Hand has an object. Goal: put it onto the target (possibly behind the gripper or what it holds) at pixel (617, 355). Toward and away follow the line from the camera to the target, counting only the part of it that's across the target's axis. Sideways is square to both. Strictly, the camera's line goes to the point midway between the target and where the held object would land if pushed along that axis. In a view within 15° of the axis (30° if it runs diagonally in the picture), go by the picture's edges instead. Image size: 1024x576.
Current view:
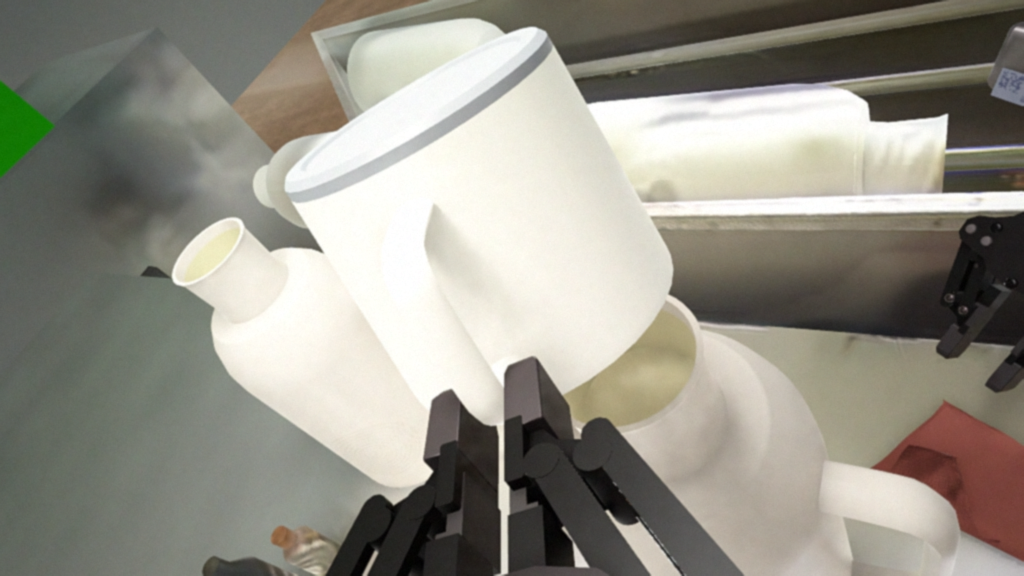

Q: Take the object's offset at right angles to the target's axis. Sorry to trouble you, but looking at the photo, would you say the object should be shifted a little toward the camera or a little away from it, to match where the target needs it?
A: away
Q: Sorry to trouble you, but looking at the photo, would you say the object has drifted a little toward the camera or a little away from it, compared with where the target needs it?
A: toward
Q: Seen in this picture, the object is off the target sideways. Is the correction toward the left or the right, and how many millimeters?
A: Toward the right, 15.6 mm
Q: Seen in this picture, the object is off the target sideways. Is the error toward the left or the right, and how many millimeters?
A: Toward the left, 15.6 mm
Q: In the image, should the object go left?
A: No
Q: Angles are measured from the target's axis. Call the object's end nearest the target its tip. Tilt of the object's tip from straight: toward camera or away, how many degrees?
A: Toward, 18°
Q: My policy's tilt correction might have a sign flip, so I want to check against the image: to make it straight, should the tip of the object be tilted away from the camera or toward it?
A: The tip should be tilted away from the camera.
